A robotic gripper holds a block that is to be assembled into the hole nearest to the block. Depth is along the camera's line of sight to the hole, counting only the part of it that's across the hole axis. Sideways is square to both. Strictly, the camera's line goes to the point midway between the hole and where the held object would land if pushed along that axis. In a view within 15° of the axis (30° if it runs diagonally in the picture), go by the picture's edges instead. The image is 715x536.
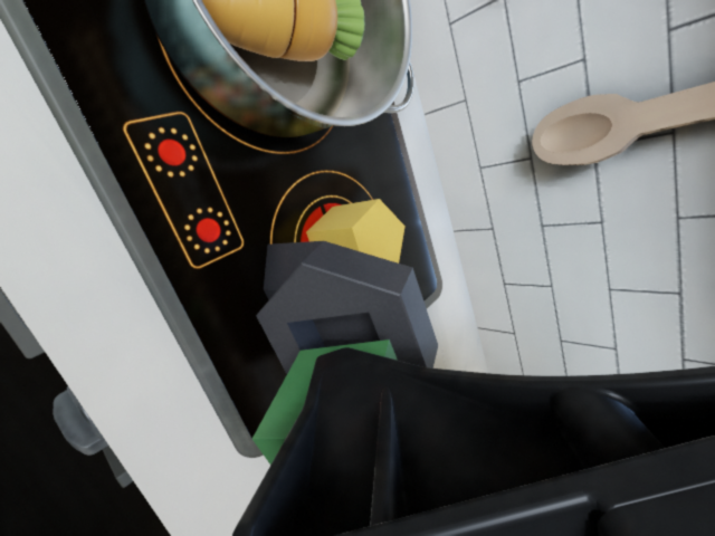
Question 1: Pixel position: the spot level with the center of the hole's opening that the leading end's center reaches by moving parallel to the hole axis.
(366, 347)

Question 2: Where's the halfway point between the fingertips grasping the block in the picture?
(347, 380)

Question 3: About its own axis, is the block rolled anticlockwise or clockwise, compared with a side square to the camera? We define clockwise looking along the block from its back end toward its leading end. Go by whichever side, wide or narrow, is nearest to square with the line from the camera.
anticlockwise

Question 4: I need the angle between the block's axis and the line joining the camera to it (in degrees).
48.4

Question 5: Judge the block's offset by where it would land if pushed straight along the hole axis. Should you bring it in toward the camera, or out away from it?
Out away from it

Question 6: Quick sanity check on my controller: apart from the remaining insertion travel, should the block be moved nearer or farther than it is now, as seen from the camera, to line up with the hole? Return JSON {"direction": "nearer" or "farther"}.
{"direction": "farther"}

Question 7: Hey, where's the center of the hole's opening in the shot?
(338, 346)

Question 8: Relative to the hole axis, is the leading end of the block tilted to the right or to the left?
left

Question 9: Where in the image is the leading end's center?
(354, 371)

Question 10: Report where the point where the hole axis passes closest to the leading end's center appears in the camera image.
(324, 368)

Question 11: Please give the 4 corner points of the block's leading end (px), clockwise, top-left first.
(300, 350), (389, 339), (411, 392), (326, 397)

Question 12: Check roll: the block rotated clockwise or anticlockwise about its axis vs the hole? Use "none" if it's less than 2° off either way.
none

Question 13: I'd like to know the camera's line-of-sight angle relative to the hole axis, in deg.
45.6

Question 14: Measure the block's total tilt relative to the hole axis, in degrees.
5.3
